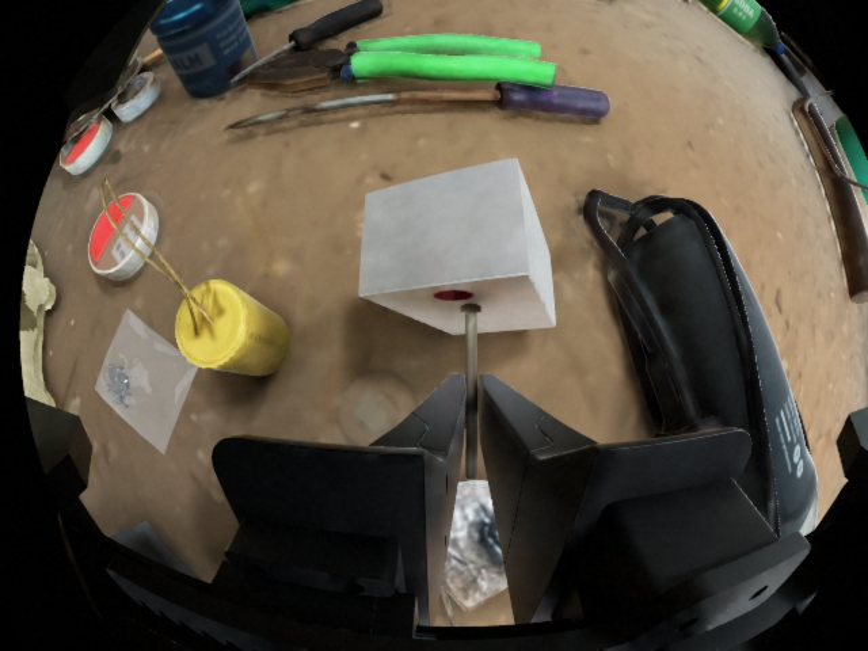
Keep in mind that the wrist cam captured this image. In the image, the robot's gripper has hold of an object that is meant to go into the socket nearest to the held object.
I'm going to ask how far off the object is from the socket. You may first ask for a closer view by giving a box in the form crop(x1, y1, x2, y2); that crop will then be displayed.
crop(390, 270, 530, 410)
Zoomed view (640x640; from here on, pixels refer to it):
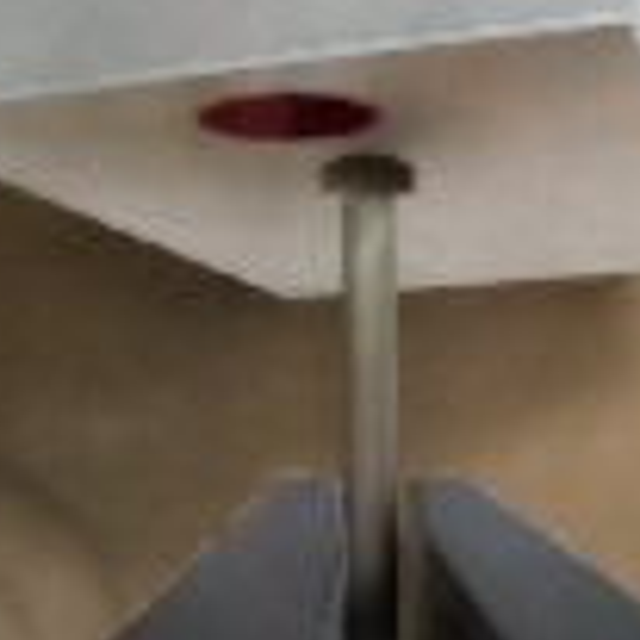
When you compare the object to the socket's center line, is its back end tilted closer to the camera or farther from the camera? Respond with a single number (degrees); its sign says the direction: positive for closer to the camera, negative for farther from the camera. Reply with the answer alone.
0
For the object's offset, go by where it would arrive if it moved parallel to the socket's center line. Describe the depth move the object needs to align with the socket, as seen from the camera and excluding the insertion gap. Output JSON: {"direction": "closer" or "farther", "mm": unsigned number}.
{"direction": "closer", "mm": 4}
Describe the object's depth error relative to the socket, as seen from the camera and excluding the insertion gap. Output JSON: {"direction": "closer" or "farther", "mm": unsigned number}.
{"direction": "farther", "mm": 4}
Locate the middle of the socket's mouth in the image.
(290, 117)
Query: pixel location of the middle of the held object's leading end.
(366, 159)
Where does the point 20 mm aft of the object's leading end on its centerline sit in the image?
(371, 445)
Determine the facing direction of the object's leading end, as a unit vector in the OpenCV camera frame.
[0.00, -0.98, 0.18]
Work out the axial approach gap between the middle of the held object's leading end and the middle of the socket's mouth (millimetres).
2
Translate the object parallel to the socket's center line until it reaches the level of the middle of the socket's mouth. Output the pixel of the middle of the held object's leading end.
(366, 133)
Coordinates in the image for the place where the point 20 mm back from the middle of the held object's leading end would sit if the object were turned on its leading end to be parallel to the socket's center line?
(372, 445)
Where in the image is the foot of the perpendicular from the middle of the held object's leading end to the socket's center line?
(290, 144)
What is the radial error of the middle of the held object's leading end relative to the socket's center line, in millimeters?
7
